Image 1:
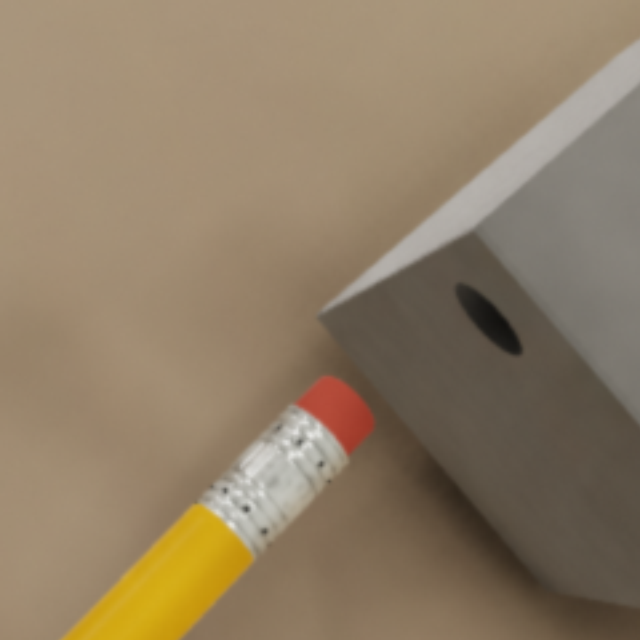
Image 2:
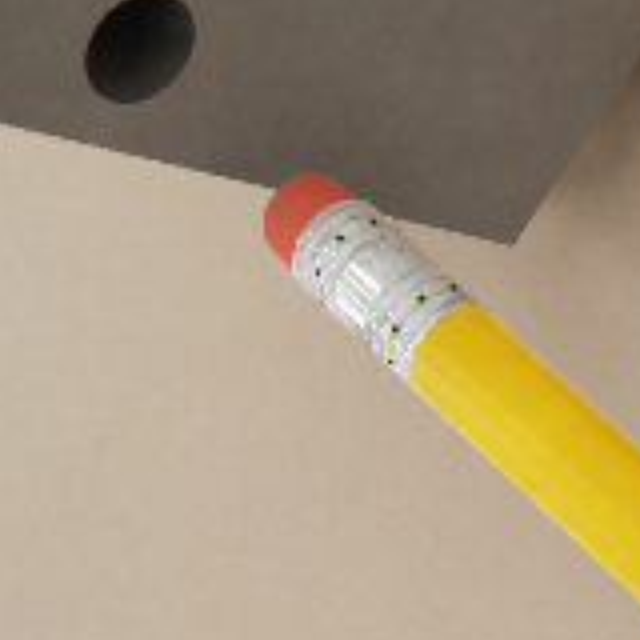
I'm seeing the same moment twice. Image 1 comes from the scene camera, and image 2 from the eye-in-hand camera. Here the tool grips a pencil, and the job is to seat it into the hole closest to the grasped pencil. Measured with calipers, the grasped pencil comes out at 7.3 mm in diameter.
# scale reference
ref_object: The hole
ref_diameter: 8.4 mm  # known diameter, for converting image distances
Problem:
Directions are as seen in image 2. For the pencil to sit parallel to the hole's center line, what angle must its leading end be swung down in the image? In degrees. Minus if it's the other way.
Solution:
-1.5
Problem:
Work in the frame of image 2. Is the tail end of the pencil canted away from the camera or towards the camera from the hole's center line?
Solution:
towards
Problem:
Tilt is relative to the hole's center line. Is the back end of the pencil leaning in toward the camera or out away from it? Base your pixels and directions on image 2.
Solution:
toward
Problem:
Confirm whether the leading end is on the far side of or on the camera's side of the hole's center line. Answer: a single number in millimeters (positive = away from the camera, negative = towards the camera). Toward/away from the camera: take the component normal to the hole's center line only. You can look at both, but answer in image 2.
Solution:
5.2
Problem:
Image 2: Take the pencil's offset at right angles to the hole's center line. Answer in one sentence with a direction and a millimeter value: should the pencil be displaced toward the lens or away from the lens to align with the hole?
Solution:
It should be displaced 5.2 mm toward the lens.
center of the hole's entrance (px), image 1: [488, 319]
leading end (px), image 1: [351, 399]
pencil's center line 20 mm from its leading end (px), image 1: [197, 558]
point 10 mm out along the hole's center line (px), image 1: [406, 392]
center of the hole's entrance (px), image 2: [141, 49]
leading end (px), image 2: [297, 210]
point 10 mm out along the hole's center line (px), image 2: [236, 141]
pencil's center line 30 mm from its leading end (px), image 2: [586, 474]
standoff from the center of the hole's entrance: 13.3 mm
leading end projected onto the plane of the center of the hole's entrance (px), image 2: [175, 92]
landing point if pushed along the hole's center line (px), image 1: [457, 305]
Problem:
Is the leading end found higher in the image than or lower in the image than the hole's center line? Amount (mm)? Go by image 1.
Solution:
higher, 2.7 mm
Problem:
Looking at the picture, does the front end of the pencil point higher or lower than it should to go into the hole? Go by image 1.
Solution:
higher
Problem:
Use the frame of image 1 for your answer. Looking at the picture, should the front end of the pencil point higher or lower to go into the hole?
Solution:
lower
